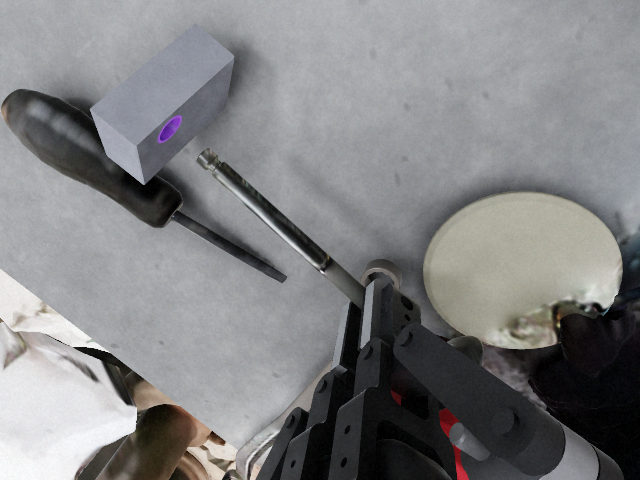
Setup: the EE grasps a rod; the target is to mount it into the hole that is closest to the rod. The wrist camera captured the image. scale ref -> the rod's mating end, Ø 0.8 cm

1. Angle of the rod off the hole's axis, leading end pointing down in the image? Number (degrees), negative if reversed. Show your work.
Leading end at (202, 154)
50 mm back along its center line: (294, 237)
If it were straight, that would be at (298, 232)
The difference has a component of 5.8 px down in the image
At about 2.42 px/mm, that's 5.8 / 2.42 = 2.4 mm
Its rear end leans asin(2.4 / 50) = 3° that way, so its leading end points up in the image
Answer: -3

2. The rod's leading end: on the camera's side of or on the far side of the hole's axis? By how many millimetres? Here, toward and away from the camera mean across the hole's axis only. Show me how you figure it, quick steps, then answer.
Leading end at (202, 154), hole at (169, 129)
Gap along the axis ≈ 16.5 mm
Pushed straight in, it lands at (170, 128)
Its miss has a component of 0.3 px towards the camera
Scale that way ≈ 0.88 px/mm
Offset = 0.3 / 0.88 = 0.3 mm
Answer: 0.3 mm to the camera's side
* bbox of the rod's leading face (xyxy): [195, 147, 209, 162]
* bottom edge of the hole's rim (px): (160, 140)
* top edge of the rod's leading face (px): (209, 147)
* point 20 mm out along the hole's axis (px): (209, 161)
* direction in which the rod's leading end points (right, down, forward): [-0.74, -0.67, -0.05]
